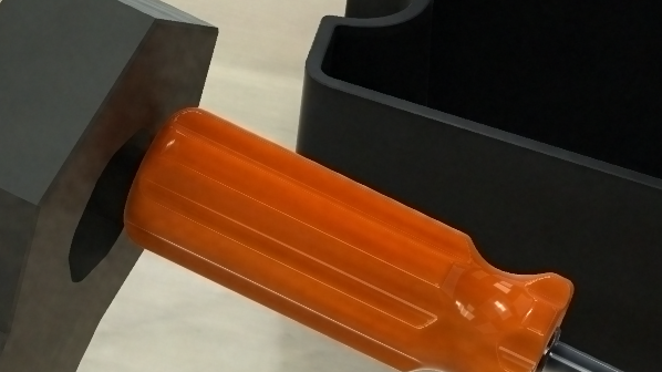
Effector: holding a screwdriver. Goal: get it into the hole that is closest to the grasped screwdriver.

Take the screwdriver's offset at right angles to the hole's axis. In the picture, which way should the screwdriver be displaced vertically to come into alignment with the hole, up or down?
Down
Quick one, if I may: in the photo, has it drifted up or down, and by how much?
Up, 10.0 mm
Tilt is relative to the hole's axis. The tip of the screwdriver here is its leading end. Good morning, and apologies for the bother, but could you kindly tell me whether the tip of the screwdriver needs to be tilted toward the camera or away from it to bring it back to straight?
Away
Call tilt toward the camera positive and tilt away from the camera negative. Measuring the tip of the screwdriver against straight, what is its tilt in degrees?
+6°
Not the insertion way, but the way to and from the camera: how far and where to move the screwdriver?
2.8 mm farther from the camera
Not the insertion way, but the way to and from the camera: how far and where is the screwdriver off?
2.8 mm too close to the camera
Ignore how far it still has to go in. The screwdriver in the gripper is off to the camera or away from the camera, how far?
To the camera, 2.8 mm.
